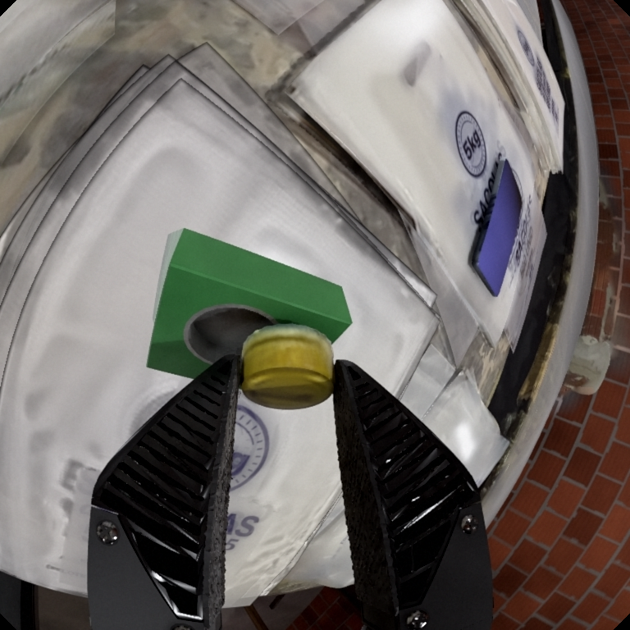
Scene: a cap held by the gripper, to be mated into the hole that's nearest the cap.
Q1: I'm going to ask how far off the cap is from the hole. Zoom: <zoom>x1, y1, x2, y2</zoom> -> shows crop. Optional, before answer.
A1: <zoom>120, 180, 420, 480</zoom>
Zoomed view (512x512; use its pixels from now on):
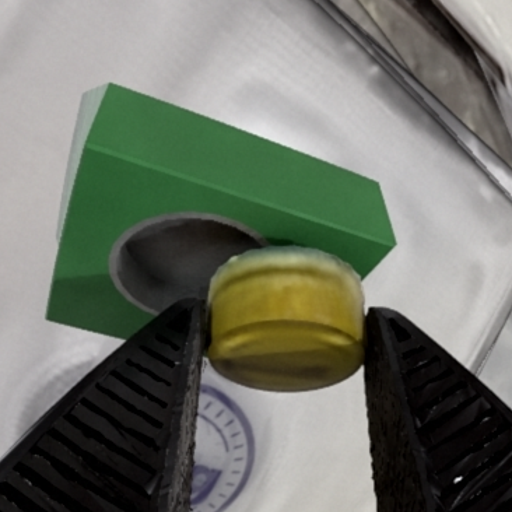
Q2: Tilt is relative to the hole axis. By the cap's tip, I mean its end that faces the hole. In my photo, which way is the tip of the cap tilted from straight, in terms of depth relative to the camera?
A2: Toward the camera
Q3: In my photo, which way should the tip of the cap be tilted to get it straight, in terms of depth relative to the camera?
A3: Away from the camera
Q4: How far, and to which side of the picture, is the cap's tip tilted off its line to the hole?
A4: 5° to the right
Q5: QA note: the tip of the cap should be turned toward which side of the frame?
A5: Left
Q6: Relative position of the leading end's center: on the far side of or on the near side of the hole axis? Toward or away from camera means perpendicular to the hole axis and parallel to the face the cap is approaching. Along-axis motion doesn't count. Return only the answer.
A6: Far side
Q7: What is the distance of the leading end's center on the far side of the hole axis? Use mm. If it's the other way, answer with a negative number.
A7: +2.4
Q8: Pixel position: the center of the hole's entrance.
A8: (194, 274)
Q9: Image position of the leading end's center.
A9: (286, 295)
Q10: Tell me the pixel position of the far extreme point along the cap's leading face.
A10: (282, 334)
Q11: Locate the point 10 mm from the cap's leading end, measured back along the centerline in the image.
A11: (286, 343)
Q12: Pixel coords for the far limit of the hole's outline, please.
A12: (200, 319)
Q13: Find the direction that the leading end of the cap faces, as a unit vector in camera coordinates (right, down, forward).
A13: [-0.05, -0.74, 0.67]
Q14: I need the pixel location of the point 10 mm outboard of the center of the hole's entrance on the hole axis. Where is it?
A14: (192, 320)
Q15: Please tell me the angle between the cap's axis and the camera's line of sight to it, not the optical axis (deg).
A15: 55°
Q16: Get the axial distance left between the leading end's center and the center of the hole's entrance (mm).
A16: 3.3 mm
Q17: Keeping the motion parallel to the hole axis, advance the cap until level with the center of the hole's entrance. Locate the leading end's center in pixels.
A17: (285, 281)
